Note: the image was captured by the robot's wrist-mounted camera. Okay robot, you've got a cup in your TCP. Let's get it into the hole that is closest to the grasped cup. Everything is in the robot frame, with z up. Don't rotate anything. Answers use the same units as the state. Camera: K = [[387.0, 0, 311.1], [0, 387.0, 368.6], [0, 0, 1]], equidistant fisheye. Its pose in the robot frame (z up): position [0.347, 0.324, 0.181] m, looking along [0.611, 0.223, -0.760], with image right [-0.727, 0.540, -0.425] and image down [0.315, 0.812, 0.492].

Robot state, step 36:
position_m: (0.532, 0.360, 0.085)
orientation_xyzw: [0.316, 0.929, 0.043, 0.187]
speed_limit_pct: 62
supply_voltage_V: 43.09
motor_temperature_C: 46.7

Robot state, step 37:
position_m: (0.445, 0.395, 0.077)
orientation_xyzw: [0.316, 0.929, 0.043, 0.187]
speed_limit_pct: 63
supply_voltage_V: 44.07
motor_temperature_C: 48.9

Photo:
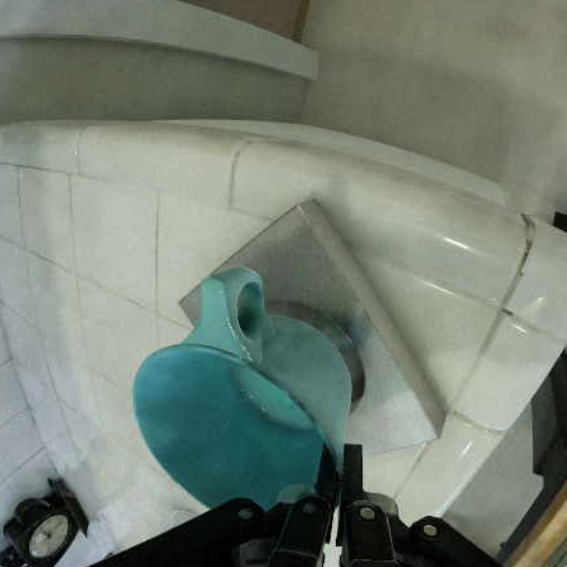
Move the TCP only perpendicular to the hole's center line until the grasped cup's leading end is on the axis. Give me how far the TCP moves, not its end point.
(0.003, 0.001, 0.000)

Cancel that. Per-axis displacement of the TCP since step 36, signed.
(-0.087, 0.035, -0.008)

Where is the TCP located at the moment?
(0.445, 0.395, 0.077)

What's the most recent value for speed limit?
63%

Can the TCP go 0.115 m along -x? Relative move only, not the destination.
(-0.115, 0.000, 0.000)
